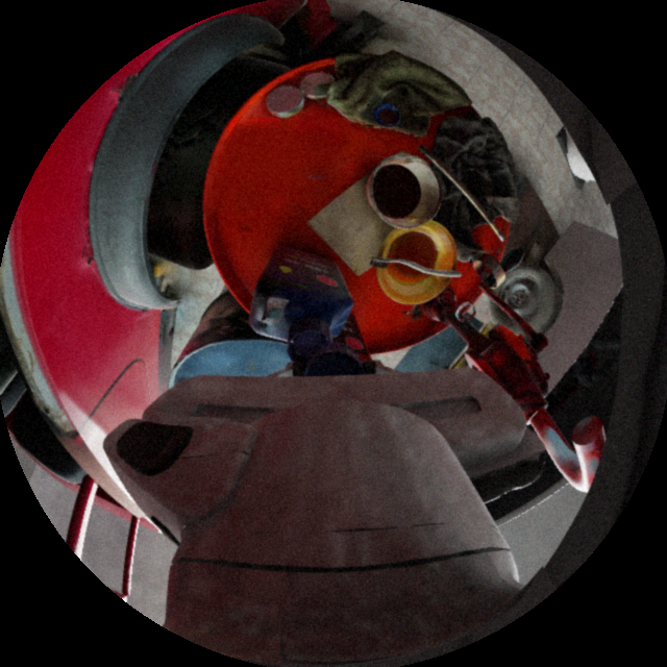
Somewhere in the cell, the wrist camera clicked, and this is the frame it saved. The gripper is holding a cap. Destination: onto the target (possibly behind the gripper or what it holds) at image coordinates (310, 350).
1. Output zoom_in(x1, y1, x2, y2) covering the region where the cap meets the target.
zoom_in(230, 270, 390, 430)
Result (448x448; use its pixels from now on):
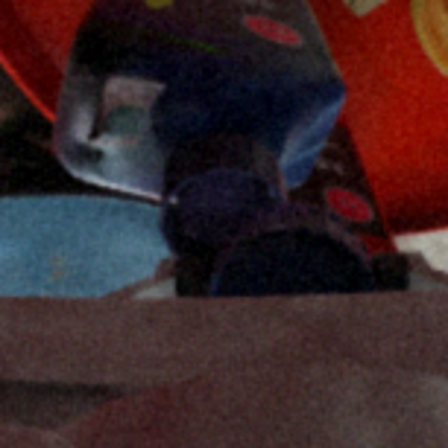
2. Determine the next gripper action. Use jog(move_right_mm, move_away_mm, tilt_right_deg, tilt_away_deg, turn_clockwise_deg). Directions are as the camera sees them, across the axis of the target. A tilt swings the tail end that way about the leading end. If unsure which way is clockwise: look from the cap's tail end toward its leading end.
jog(-18.4, -7.6, 4, 25, 0)
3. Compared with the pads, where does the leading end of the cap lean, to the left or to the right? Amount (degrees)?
Right, 0.1°
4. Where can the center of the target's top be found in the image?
(225, 224)
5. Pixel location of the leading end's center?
(292, 280)
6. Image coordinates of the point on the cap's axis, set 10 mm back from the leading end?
(292, 291)
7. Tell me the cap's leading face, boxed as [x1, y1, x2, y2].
[211, 202, 372, 353]
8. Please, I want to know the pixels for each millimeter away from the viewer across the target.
2.5
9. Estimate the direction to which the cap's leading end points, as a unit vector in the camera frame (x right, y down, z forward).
[-0.01, -0.16, 0.99]
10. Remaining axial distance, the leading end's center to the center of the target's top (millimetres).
21.8 mm
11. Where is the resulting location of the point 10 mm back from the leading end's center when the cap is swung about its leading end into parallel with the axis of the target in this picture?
(296, 304)
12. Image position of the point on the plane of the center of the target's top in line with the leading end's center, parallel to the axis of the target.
(284, 235)
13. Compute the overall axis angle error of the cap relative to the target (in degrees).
25.7°
